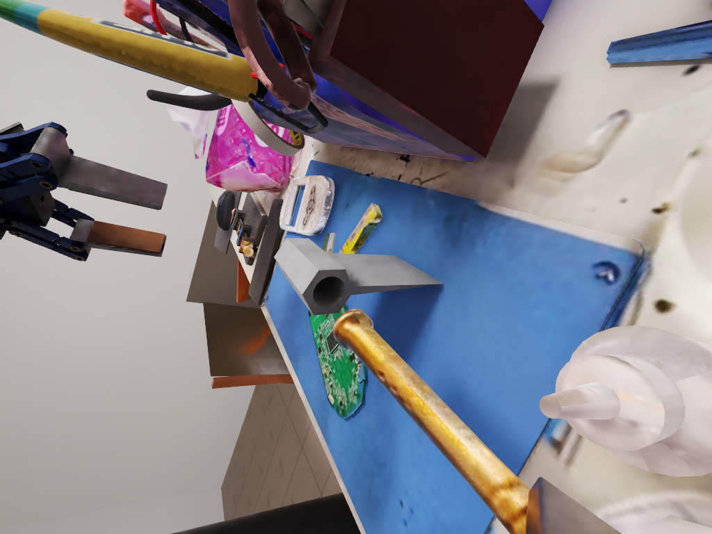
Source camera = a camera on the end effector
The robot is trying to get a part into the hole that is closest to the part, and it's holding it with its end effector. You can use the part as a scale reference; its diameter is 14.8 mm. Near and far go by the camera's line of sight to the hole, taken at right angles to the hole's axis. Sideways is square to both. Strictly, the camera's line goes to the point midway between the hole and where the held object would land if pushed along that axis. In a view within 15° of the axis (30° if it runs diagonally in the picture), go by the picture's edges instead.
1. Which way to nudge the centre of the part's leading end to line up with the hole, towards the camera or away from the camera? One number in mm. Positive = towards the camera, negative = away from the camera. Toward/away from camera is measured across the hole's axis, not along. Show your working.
Leading end at (348, 323), hole at (329, 292)
Gap along the axis ≈ 24.1 mm
Pushed straight in, it lands at (324, 296)
Its miss has a component of 0.4 px away from the camera
Scale that way ≈ 1.83 px/mm
Offset = 0.4 / 1.83 = 0.2 mm
Final answer: 0.2
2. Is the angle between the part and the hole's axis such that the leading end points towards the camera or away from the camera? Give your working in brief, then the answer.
If it were straight, the part would be seen about 41° from end-on
It's seen about 48° from end-on
Its tail end leans 48 - 41 = 7° away from the camera, so its leading end points towards the camera
Final answer: Towards
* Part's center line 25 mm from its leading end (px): (386, 365)
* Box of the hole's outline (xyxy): [313, 276, 344, 308]
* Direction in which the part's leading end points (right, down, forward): [-0.52, -0.42, 0.74]
